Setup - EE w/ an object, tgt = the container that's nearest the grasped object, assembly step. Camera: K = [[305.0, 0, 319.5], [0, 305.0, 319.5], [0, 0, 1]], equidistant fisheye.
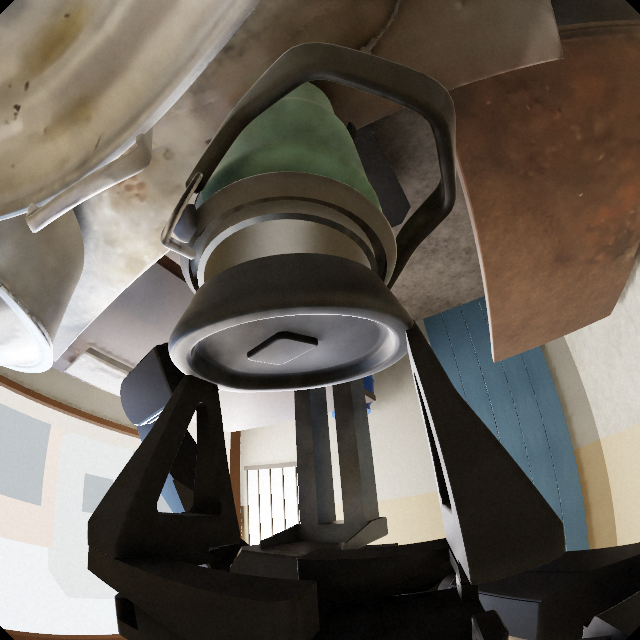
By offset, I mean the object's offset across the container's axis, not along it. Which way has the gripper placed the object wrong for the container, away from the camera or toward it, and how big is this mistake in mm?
Away from the camera, 7.0 mm.
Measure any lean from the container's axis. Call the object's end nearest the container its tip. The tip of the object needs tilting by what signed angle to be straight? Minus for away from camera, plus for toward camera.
-7°
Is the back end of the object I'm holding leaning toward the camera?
No.
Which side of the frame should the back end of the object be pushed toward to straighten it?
Left
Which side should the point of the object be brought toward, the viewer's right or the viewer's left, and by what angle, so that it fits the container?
The viewer's right, 3°
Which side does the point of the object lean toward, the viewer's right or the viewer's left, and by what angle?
The viewer's left, 3°
